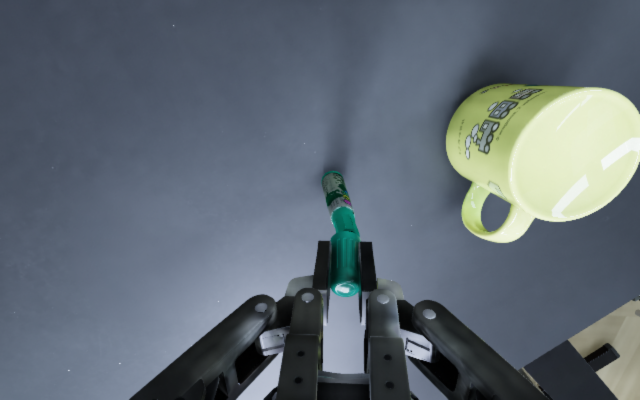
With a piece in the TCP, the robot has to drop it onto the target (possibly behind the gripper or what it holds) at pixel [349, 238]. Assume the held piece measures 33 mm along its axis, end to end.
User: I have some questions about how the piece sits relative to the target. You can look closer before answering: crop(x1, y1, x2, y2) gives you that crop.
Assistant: crop(290, 200, 390, 300)
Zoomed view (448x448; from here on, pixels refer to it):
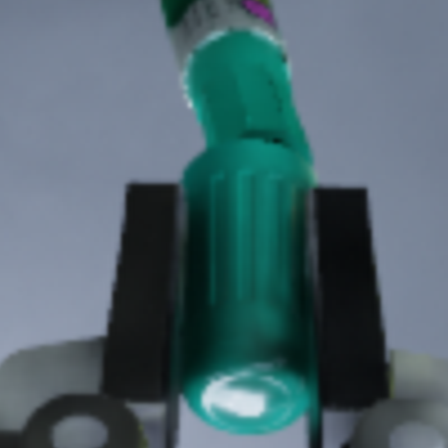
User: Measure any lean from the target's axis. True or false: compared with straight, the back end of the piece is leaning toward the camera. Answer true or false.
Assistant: false
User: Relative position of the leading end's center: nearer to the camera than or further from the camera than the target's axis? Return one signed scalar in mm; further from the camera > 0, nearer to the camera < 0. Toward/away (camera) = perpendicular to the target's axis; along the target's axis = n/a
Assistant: -0.9
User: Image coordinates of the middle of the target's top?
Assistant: (264, 171)
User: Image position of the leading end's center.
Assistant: (249, 188)
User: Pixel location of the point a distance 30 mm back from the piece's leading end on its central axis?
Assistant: (249, 380)
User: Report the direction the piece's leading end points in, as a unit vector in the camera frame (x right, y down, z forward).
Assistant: [0.06, -0.59, 0.80]
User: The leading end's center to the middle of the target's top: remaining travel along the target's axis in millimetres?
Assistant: 5.1 mm
